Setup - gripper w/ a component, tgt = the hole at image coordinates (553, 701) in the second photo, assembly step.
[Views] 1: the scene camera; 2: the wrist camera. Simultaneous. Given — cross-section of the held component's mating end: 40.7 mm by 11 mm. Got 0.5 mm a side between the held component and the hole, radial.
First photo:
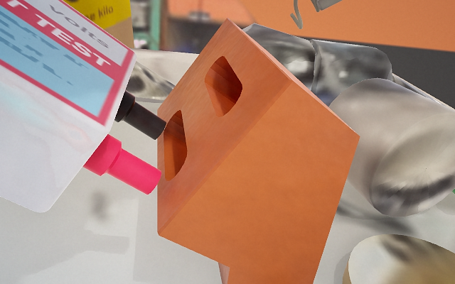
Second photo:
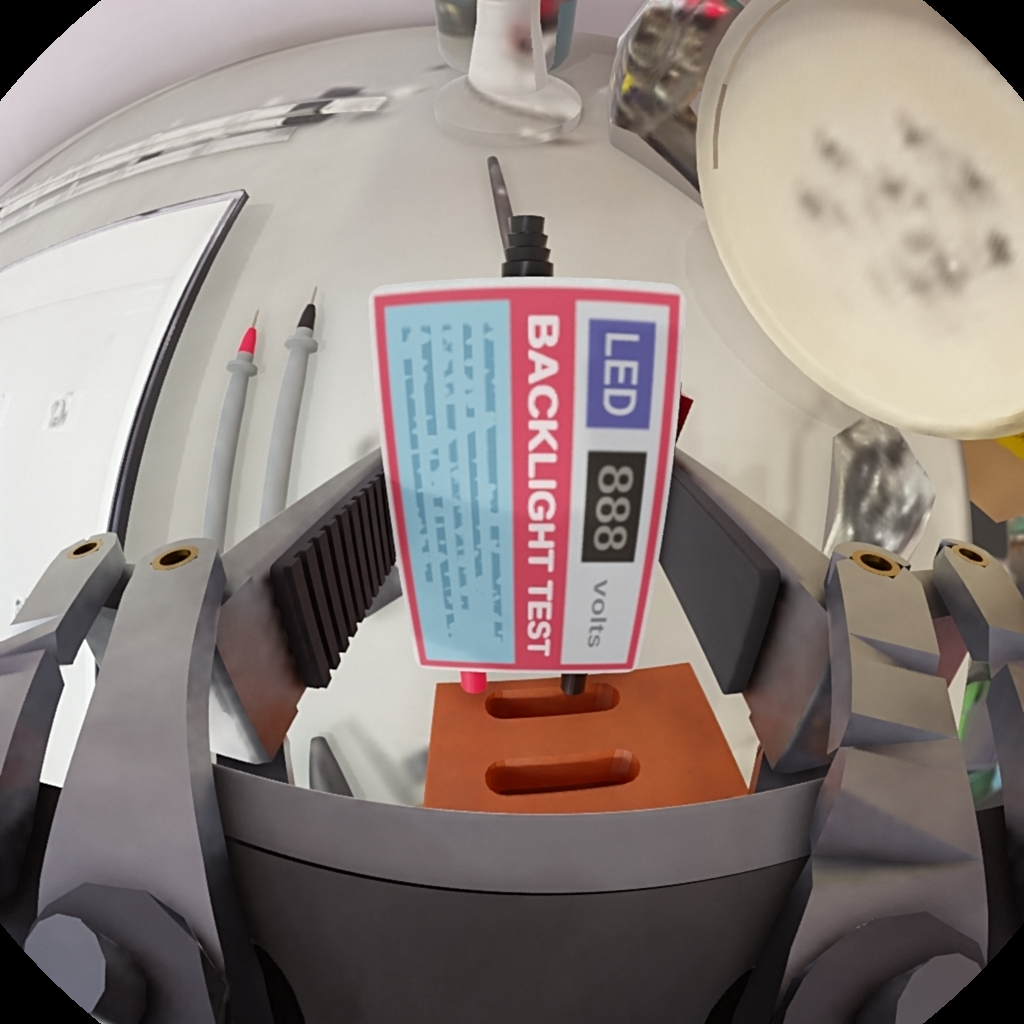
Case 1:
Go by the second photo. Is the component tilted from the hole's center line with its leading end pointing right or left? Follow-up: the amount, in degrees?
left, 1°
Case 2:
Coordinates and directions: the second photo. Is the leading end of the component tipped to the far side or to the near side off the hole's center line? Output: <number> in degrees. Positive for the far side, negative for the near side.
1
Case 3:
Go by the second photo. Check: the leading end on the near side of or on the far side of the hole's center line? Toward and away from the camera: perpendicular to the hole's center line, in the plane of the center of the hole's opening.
far side
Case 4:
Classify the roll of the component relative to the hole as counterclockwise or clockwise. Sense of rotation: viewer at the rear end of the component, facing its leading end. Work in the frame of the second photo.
clockwise
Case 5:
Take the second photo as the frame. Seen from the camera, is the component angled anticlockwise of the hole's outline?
No
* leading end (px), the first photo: (157,153)
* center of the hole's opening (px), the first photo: (173,141)
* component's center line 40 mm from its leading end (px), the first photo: (37,82)
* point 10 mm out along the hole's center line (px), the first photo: (149,126)
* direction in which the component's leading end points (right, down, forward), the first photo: [0.76, 0.51, 0.41]
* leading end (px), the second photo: (523,685)
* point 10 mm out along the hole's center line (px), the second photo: (553,679)
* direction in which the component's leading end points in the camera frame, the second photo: [0.01, 0.90, 0.44]
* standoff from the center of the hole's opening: 4.9 mm
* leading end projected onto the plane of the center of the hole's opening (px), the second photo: (523,695)
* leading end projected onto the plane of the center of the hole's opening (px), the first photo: (169,160)
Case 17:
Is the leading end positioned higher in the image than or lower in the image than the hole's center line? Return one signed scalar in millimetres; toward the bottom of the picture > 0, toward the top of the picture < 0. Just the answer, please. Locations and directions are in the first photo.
6.4
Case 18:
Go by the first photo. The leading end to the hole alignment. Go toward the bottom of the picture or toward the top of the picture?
up
